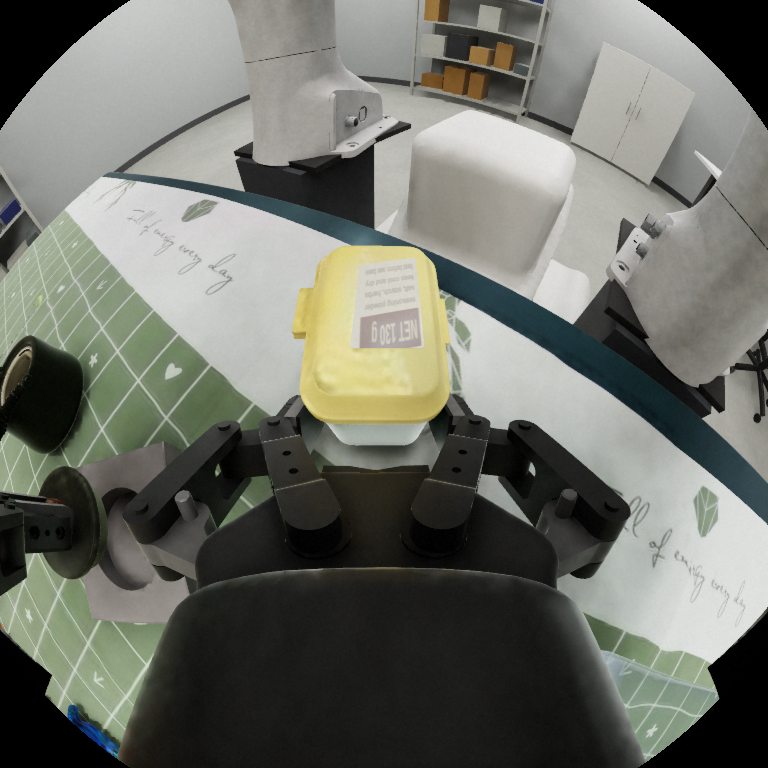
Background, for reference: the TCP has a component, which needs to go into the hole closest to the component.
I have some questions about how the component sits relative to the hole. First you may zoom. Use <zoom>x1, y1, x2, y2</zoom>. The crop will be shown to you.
<zoom>0, 440, 250, 690</zoom>
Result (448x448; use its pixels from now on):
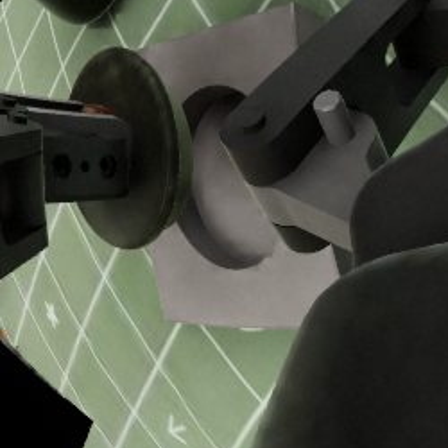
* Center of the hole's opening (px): [219, 177]
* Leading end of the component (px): [143, 151]
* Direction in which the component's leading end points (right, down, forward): [-0.06, 0.43, 0.90]
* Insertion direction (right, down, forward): [-0.01, 0.42, 0.91]
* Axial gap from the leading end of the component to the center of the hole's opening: 27.9 mm
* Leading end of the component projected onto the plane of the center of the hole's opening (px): [202, 158]

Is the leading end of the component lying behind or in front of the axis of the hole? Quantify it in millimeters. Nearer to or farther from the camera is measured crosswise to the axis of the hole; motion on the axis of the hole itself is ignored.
8.4 mm behind
